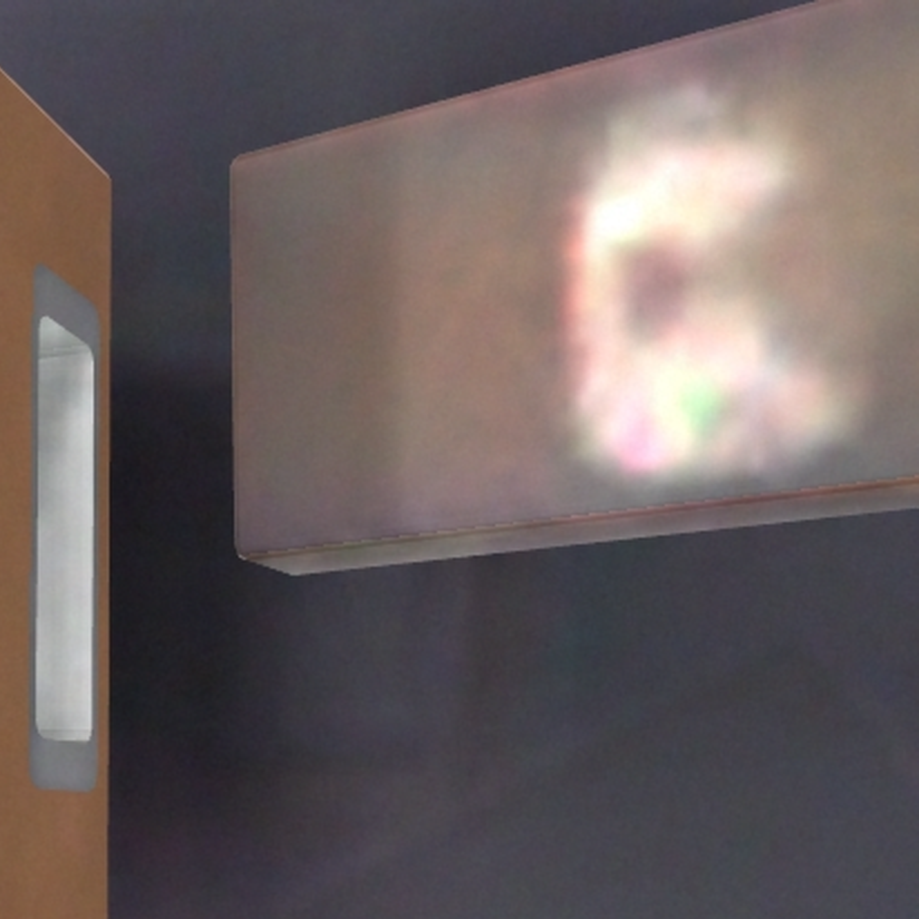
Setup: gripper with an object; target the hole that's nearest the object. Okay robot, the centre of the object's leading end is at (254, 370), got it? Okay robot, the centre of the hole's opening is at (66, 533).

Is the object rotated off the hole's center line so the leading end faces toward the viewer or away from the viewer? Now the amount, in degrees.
away, 10.0°
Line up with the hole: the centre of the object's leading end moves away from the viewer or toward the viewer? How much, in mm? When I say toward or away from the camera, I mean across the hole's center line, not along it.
toward, 14.4 mm
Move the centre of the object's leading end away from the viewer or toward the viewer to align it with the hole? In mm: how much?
toward, 14.4 mm
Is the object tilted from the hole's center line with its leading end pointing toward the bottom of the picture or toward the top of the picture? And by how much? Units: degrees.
down, 3.0°
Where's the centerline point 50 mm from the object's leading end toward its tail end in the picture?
(648, 298)
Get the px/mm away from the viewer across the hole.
3.4
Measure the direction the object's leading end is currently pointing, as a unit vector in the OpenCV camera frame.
[-0.86, 0.05, 0.51]
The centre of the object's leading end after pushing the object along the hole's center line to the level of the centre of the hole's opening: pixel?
(96, 387)
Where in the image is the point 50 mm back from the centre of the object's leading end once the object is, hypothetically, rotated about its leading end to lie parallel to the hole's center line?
(661, 325)
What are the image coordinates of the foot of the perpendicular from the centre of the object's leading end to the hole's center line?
(231, 521)
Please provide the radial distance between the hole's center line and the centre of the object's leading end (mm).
23.2 mm
